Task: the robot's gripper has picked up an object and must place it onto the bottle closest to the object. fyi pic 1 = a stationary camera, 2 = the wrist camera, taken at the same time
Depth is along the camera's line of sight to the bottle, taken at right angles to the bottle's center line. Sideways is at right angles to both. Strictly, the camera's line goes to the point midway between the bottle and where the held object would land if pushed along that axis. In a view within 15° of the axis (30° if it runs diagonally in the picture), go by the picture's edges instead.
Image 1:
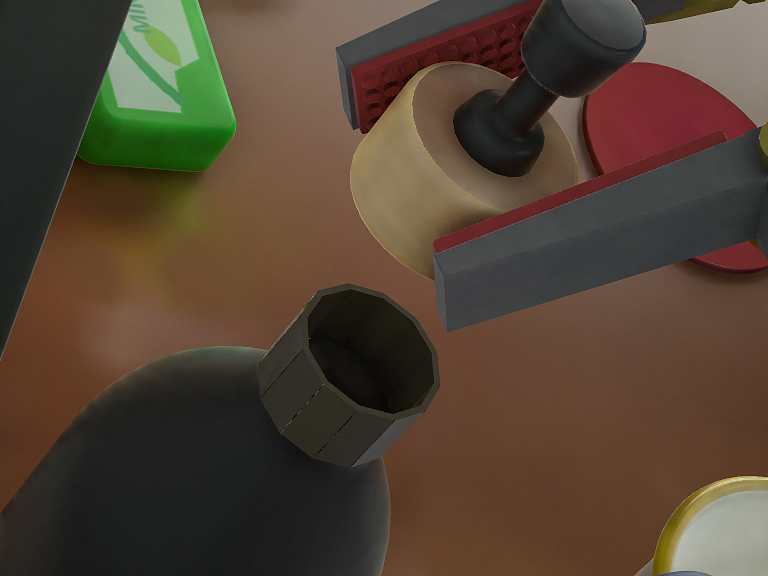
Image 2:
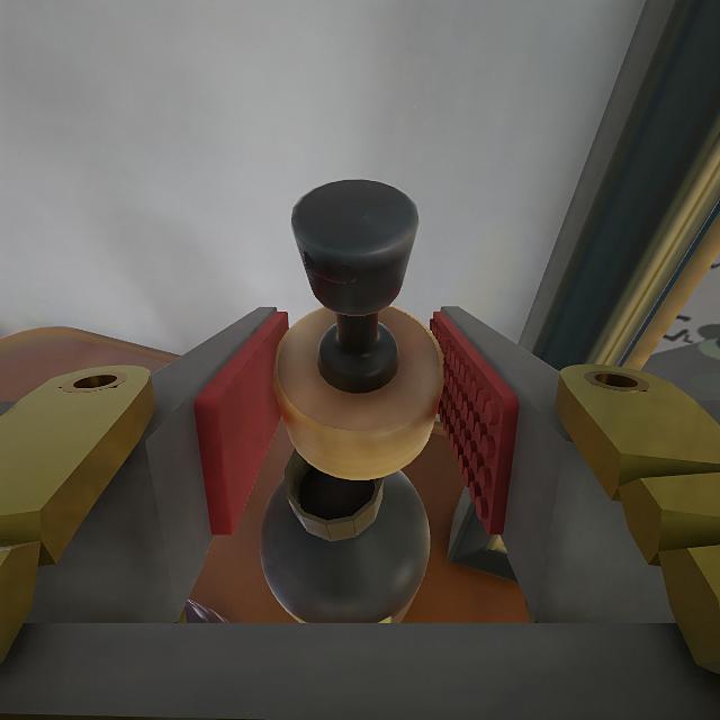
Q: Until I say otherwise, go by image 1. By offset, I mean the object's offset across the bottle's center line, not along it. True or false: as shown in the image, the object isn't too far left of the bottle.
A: False
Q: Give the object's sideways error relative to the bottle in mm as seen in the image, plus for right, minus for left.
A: -9.0 mm
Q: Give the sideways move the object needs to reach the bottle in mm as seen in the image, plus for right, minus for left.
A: +9.0 mm
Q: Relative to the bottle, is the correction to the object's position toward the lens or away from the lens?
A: Toward the lens
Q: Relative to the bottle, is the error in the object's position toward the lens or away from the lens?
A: Away from the lens
